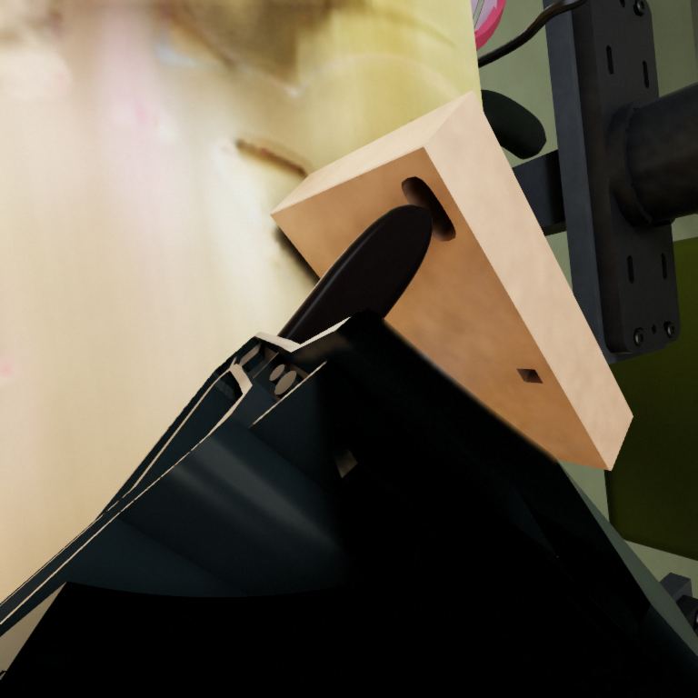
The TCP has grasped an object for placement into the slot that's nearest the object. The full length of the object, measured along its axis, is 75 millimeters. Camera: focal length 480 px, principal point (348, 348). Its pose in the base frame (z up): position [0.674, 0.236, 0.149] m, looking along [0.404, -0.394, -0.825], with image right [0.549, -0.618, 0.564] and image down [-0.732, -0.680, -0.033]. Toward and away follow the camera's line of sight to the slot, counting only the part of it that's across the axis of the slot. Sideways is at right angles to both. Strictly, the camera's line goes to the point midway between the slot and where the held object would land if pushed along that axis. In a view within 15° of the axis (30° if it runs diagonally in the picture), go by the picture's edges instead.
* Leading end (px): (423, 212)
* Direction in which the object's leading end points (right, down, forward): [0.61, -0.75, 0.26]
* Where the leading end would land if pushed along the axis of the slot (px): (437, 195)

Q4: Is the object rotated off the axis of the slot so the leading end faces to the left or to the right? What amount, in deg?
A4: 1° right

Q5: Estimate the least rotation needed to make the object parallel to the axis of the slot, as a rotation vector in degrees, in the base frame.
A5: [0, 9, -3]

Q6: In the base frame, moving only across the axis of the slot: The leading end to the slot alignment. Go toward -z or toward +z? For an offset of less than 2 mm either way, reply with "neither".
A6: -z

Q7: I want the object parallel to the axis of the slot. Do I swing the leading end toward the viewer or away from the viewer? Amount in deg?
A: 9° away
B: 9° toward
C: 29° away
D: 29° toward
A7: A

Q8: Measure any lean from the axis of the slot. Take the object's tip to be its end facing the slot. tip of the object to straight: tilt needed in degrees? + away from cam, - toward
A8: +9°

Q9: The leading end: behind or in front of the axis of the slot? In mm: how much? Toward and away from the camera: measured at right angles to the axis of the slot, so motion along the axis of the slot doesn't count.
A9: 5 mm in front

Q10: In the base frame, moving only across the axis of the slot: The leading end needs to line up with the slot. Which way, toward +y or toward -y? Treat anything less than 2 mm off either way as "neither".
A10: -y

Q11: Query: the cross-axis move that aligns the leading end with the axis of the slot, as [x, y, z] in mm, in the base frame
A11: [0.0, -2.7, -4.8]
